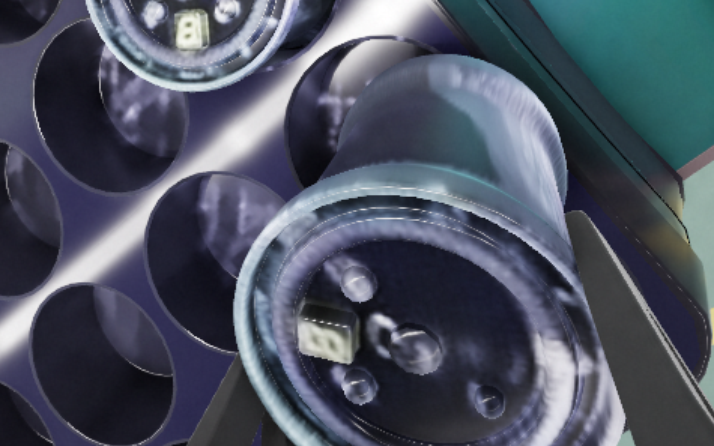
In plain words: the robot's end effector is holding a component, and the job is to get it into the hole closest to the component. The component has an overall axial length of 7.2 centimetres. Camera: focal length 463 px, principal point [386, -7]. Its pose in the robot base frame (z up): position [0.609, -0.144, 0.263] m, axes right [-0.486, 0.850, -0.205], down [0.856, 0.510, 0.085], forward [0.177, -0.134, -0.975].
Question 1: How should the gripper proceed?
Tilt the component's rear end 6.3 deg to the near side, pivoting on its leading end. Shift the component 22.8 mm left and 7.6 mm to the far side. Then slide it straight in.
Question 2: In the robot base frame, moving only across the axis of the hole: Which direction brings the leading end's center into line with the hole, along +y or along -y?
-y
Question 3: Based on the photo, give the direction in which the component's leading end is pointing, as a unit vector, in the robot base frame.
[-0.10, -0.04, -0.99]
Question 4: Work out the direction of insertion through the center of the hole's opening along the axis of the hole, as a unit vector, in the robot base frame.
[0.00, 0.00, -1.00]
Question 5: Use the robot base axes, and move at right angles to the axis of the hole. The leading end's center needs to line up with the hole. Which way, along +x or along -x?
+x
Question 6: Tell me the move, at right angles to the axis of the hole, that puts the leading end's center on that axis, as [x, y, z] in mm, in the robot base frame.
[11.9, -20.8, 0.0]
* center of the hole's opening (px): [382, 139]
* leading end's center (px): [448, 154]
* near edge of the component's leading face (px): [485, 59]
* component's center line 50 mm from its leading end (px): [428, 270]
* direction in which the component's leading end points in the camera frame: [0.22, -0.19, 0.96]
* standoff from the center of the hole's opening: 7.5 mm
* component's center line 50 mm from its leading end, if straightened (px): [432, 249]
